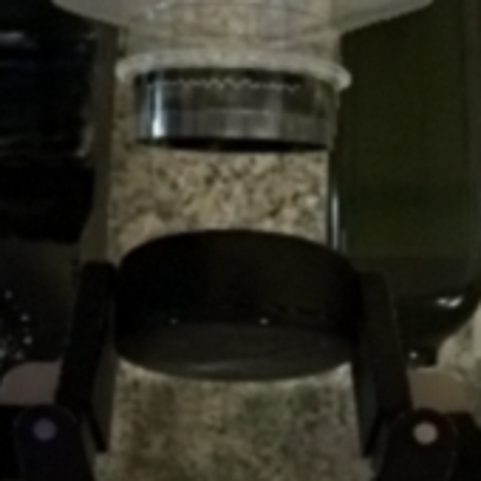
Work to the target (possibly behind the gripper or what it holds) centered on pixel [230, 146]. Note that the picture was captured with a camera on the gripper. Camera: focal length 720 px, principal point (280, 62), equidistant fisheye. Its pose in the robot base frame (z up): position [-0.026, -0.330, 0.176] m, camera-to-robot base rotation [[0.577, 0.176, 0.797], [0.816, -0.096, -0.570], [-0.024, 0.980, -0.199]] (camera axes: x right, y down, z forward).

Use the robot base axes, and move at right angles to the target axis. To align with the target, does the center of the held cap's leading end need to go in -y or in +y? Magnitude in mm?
-y, 2.2 mm
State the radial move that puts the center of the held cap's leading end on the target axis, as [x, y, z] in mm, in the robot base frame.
[-0.6, -2.2, 0.0]
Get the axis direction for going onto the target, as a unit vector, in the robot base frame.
[0.00, 0.00, -1.00]
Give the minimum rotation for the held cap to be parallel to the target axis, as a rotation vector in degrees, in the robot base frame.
[17, 21, 0]
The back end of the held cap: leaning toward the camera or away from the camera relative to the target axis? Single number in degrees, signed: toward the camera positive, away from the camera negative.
27
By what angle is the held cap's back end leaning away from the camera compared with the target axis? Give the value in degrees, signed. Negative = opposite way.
-27
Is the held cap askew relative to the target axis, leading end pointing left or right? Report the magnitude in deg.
0 deg
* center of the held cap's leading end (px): (236, 277)
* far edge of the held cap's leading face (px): (234, 313)
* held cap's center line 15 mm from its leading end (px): (235, 338)
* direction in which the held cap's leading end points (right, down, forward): [-0.01, -0.79, 0.62]
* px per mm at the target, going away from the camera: 0.3
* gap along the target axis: 30.6 mm
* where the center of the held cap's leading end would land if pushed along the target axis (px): (239, 146)
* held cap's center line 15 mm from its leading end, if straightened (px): (234, 340)
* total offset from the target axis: 2.3 mm
